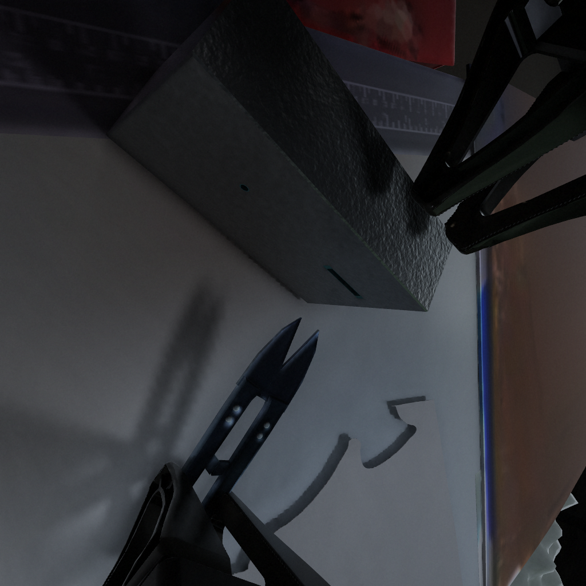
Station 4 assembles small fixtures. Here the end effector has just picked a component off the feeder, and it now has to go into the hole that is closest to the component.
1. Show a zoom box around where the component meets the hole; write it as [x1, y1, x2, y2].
[160, 190, 460, 490]
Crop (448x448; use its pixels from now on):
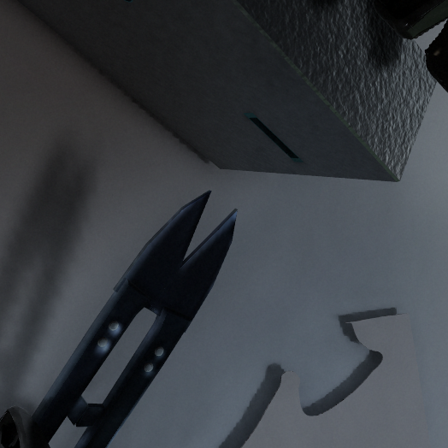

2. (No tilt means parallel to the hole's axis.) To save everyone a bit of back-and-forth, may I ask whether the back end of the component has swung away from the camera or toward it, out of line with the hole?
Away

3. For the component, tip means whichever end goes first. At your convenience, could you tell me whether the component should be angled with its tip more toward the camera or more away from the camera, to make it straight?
Away

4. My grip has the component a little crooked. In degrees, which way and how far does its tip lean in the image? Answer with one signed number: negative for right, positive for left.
-8°

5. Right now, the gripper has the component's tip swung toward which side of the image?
Right

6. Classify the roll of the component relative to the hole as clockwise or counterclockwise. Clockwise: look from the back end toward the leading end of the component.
counterclockwise

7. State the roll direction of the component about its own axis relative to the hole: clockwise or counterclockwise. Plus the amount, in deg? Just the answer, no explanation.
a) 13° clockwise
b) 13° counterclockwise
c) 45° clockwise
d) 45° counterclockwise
b

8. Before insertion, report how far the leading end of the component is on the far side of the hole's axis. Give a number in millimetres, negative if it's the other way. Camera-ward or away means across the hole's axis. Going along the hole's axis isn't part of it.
2

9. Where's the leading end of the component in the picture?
[223, 199]

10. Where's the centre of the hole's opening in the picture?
[274, 138]

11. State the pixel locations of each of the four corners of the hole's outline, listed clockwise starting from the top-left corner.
[248, 117], [256, 117], [299, 158], [291, 158]

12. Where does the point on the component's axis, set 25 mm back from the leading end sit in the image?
[173, 275]

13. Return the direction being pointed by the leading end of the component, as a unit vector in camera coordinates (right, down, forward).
[0.55, -0.83, 0.11]

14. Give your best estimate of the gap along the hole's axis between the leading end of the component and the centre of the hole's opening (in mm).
23

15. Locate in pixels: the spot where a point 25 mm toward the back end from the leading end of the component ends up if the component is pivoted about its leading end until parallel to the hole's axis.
[184, 281]

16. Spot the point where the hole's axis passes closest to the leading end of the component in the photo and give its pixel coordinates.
[243, 207]

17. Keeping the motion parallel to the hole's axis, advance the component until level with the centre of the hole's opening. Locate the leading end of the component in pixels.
[255, 132]

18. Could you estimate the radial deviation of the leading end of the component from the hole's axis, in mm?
6
